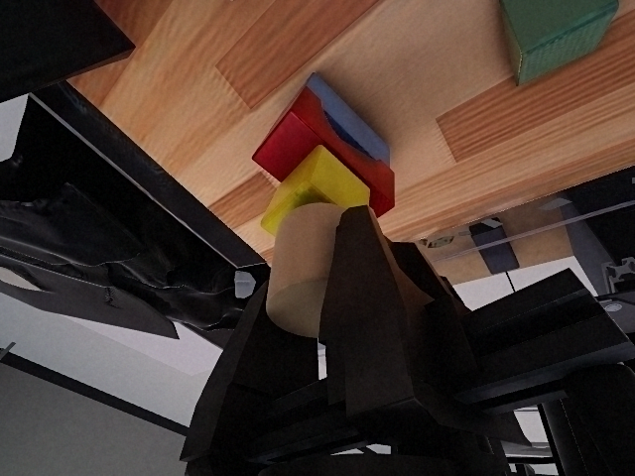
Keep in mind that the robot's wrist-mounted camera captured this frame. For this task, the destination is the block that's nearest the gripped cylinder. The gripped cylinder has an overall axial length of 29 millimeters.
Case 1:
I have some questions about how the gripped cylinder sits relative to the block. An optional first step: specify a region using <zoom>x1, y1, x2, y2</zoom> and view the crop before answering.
<zoom>190, 90, 430, 330</zoom>
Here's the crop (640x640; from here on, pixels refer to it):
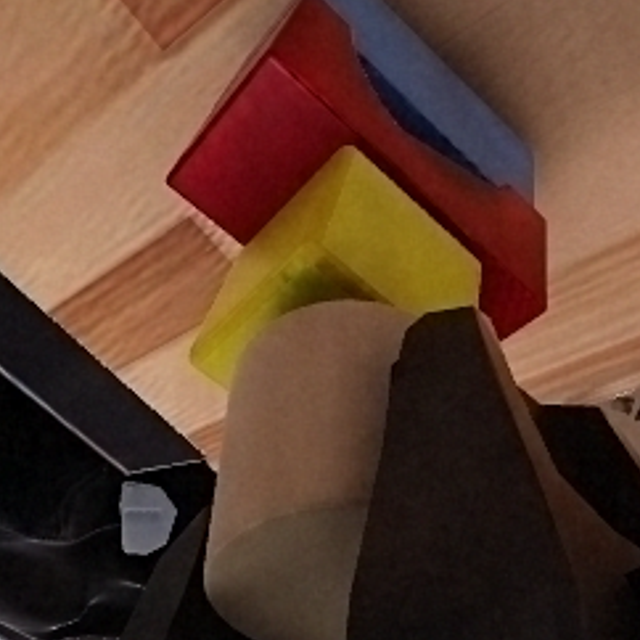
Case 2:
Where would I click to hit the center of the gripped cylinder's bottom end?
(347, 391)
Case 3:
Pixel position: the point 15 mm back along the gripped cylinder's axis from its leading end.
(349, 484)
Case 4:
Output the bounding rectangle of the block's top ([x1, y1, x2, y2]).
[181, 248, 472, 473]
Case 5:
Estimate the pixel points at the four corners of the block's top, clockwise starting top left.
(181, 367), (302, 248), (472, 385), (336, 473)
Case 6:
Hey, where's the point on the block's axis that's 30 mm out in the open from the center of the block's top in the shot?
(267, 559)
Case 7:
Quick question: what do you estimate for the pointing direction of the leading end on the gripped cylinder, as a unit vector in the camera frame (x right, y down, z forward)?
[-0.01, -0.69, 0.73]
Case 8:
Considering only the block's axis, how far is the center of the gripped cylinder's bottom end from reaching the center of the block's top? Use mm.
7.3 mm
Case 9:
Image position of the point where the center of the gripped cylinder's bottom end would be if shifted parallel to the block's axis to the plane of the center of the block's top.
(357, 353)
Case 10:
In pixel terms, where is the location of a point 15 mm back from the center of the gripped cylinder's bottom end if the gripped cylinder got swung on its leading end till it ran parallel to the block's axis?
(324, 483)
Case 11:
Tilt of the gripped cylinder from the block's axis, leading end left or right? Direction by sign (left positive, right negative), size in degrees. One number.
+10
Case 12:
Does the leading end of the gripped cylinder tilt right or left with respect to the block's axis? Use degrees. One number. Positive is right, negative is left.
-10
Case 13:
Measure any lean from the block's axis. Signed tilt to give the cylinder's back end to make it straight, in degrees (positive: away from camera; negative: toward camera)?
+3°
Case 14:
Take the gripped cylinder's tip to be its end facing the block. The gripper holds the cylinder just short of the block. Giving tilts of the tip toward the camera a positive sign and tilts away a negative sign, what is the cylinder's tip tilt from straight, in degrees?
-3°
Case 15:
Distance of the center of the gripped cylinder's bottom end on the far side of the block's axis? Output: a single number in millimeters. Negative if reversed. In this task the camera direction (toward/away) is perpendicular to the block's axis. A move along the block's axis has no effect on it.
-5.7
